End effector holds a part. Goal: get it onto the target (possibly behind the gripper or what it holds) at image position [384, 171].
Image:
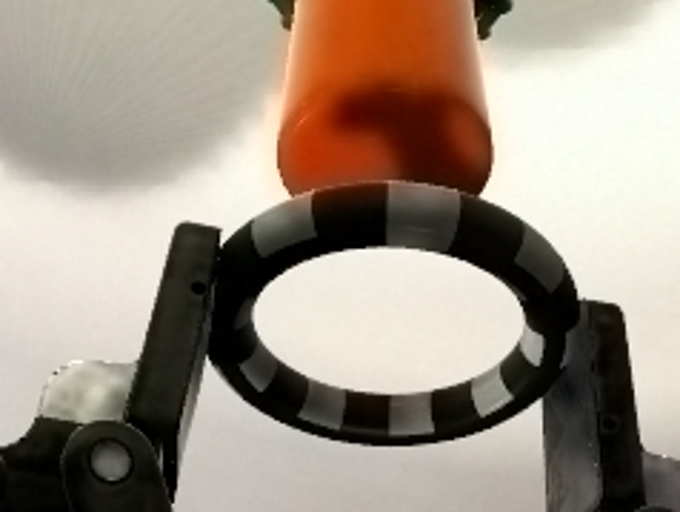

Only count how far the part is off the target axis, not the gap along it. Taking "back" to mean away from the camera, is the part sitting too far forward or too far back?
too far forward

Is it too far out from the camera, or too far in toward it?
Too far in toward the camera, 2 mm.

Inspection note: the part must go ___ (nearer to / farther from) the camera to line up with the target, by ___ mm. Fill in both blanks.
Farther from, 2 mm
